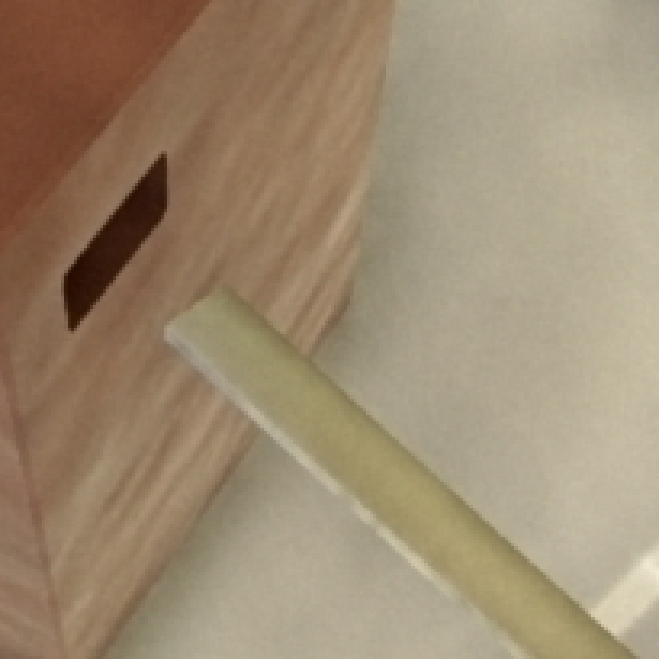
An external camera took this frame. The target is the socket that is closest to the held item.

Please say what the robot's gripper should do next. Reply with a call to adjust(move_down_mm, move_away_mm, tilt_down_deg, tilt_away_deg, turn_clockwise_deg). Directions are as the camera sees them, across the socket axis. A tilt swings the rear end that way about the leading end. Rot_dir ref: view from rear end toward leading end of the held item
adjust(-1.4, -1.7, -11, 6, -1)
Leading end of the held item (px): x=193, y=310
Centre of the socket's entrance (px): x=117, y=242
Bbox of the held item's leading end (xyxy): [163, 278, 223, 341]
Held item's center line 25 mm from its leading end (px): x=489, y=556
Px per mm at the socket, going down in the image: 15.6
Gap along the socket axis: 0.56 cm
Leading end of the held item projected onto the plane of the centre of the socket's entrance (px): x=114, y=266
